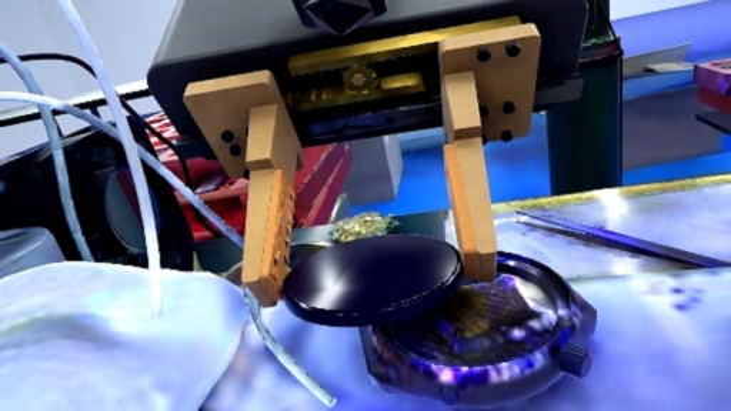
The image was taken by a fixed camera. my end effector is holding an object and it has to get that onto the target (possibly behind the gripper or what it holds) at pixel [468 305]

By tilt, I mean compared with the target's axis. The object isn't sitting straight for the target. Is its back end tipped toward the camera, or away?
Away
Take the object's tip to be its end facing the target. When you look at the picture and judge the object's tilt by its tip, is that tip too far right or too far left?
The tip is too far left.
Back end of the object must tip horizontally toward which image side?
Left
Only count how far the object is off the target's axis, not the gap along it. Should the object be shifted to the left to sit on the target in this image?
No
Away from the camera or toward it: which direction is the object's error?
Away from the camera.
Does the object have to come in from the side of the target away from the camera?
Yes
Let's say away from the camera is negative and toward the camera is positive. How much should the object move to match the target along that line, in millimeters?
+5 mm
